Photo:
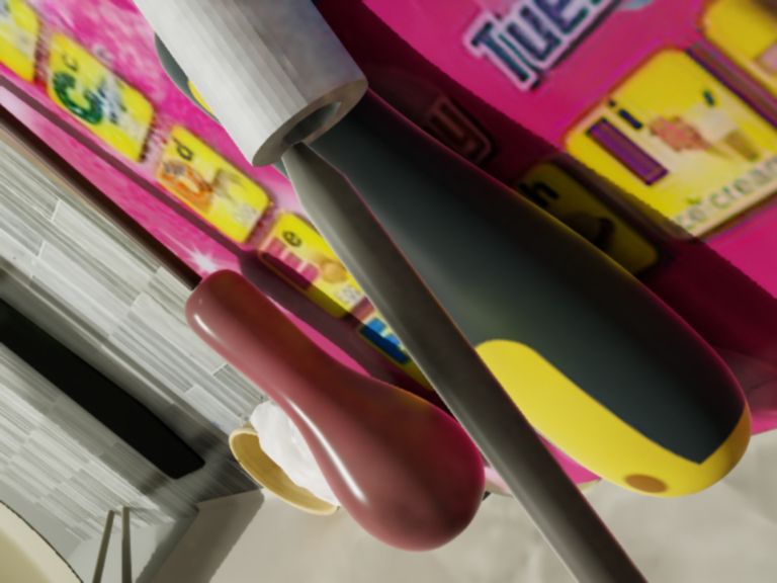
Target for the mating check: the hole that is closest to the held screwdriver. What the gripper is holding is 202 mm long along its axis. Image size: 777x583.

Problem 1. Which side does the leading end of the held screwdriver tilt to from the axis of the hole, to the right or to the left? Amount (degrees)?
1° left
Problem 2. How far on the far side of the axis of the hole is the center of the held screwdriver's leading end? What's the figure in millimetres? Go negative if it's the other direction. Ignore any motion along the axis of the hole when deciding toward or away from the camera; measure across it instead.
0.5
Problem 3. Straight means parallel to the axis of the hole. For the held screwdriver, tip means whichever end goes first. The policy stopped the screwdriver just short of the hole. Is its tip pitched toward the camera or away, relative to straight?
Its tip is pitched away from the camera.
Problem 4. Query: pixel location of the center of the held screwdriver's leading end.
[292, 149]
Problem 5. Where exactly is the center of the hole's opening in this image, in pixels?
[310, 124]
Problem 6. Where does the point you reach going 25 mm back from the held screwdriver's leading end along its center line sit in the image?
[419, 322]
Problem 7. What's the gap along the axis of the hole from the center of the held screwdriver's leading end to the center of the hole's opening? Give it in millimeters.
1.0 mm
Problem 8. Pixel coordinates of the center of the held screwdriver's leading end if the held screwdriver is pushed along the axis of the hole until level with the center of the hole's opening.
[287, 142]
